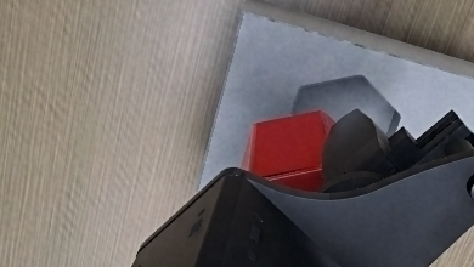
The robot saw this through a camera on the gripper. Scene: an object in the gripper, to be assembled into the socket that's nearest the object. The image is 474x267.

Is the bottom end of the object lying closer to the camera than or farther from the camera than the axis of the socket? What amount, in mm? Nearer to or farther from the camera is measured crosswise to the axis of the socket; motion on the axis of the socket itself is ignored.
Farther, 0.7 mm

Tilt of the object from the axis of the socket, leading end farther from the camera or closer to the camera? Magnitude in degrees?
0 degrees

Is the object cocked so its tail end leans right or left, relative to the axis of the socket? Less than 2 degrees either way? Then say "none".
none

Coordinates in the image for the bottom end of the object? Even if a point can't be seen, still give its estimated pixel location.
(301, 169)

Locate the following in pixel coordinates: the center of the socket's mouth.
(341, 130)

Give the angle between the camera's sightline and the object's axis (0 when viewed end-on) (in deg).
26 degrees

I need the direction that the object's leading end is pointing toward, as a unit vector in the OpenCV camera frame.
[-0.11, -0.37, 0.92]

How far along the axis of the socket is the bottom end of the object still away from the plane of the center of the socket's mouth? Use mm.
24.9 mm

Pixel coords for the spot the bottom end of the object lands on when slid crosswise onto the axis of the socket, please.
(349, 159)

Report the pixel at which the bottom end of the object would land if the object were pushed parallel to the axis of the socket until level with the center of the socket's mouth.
(299, 139)

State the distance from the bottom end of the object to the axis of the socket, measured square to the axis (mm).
16.2 mm
